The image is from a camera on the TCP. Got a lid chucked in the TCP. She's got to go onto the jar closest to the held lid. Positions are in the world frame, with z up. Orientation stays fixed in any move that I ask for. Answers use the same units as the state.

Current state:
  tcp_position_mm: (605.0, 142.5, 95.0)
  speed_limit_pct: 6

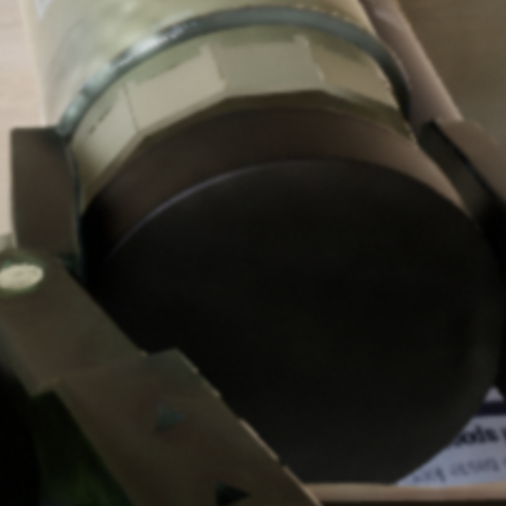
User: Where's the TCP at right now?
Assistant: (605.0, 142.5, 95.0)
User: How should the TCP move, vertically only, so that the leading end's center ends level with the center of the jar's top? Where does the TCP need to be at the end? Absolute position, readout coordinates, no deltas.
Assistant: (605.0, 142.5, 84.7)
